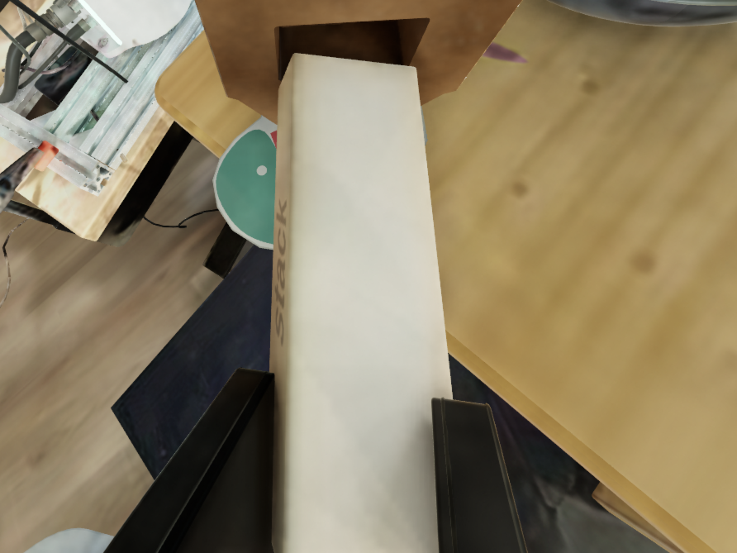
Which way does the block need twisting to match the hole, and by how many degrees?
Counterclockwise, 14°

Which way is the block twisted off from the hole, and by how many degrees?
Clockwise, 14°

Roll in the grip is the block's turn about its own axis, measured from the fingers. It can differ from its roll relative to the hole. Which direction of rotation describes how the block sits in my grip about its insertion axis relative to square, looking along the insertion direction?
Clockwise

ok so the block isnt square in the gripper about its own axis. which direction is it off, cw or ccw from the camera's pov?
cw

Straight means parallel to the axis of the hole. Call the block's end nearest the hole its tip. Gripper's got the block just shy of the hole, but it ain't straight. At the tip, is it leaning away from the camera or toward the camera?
Toward

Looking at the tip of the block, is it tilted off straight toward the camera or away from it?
Toward

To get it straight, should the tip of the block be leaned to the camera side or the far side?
Lean it 3° to the far side.

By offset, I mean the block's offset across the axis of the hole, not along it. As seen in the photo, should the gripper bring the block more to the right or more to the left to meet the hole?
It should bring it more to the right.

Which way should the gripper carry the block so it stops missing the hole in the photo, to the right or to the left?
It should carry it to the right.
